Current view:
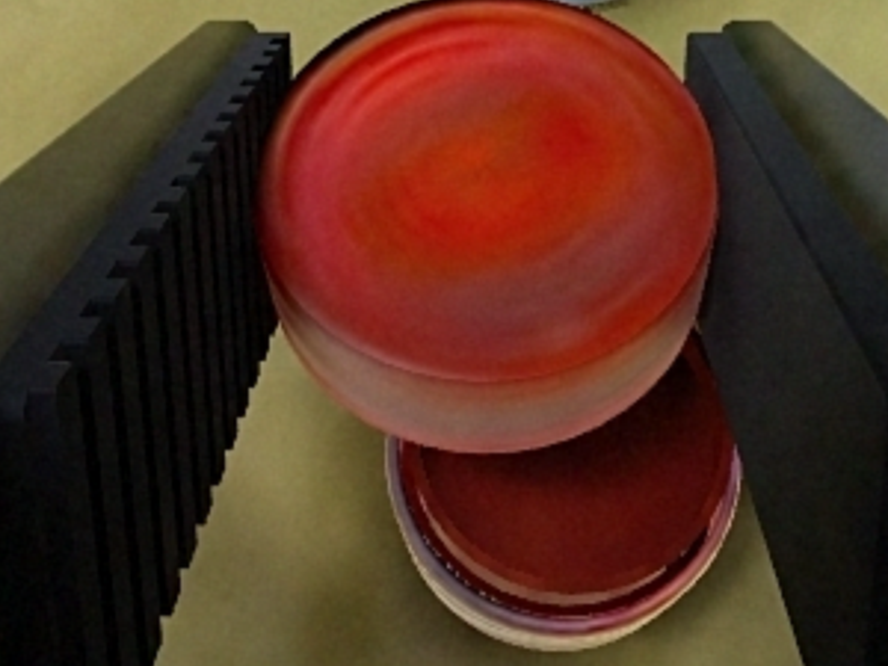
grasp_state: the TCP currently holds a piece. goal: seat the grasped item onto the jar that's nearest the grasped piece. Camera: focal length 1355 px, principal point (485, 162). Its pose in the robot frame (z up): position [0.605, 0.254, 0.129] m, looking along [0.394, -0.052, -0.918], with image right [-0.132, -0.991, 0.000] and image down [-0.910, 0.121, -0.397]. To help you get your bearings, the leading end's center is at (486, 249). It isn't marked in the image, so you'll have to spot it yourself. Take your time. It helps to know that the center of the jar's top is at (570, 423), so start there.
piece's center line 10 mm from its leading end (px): (485, 180)
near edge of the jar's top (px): (553, 594)
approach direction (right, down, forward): [0.00, 0.40, 0.92]
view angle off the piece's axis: 30°
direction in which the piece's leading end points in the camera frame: [0.01, 0.55, 0.83]

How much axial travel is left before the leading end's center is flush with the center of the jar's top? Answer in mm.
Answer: Hard to tell from nearly end-on: about 5 to 18 mm. A look from the side would settle it.
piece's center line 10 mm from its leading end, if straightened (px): (486, 202)
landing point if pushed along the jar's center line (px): (486, 308)

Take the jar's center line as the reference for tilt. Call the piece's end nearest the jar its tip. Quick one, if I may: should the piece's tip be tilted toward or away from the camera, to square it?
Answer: Away

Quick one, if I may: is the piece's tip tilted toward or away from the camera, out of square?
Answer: Toward

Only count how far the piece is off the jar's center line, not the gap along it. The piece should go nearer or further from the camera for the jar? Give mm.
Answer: Nearer, 9 mm.

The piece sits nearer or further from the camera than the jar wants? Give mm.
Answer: Further, 9 mm.

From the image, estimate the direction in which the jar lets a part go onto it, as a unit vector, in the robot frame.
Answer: [0.00, 0.00, -1.00]

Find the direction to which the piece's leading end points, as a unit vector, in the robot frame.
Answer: [-0.17, 0.01, -0.98]

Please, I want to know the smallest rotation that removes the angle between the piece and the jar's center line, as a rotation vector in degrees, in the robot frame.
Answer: [-1, -10, 0]

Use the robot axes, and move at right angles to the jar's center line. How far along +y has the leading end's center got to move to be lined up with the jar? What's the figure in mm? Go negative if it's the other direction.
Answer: -6

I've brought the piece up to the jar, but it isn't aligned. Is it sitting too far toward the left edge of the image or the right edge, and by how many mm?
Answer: The left edge, 8 mm
